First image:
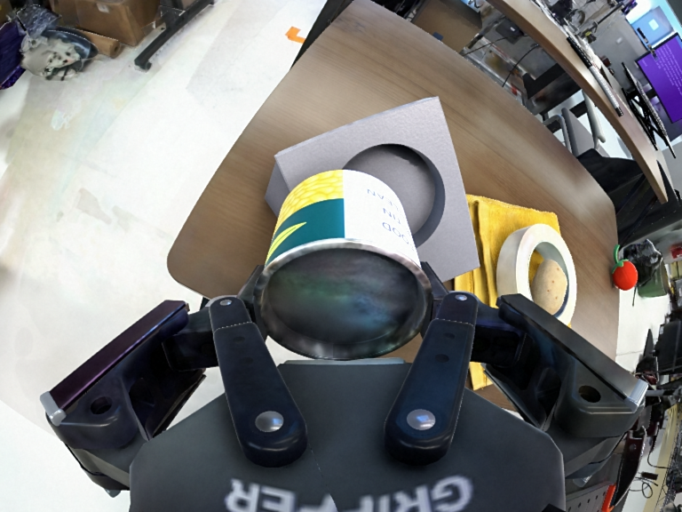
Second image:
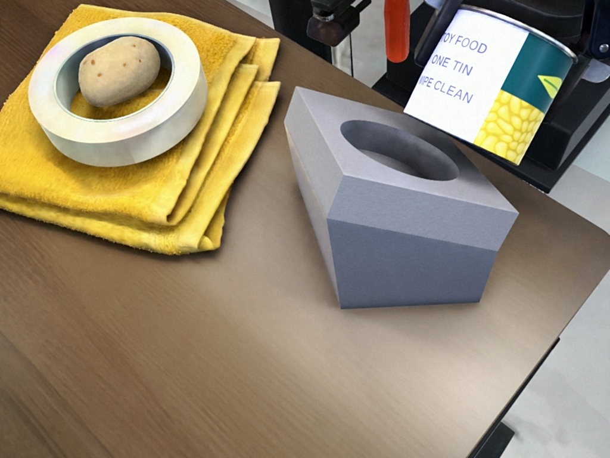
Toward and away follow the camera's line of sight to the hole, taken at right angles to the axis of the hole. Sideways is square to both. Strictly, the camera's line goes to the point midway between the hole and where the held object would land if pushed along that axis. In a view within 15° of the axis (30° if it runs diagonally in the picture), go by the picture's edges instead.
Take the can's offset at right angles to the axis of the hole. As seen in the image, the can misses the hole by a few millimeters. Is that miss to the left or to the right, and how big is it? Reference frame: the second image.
To the right, 25.2 mm
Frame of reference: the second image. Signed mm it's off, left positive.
-25.2 mm
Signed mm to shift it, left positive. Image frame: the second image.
25.2 mm
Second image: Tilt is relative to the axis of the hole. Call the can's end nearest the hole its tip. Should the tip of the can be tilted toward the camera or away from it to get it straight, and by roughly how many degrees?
Away from the camera, 15.1°
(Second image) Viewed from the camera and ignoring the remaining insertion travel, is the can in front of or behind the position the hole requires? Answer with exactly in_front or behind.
behind
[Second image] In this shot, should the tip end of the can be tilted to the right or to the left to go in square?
It should be tilted to the right.
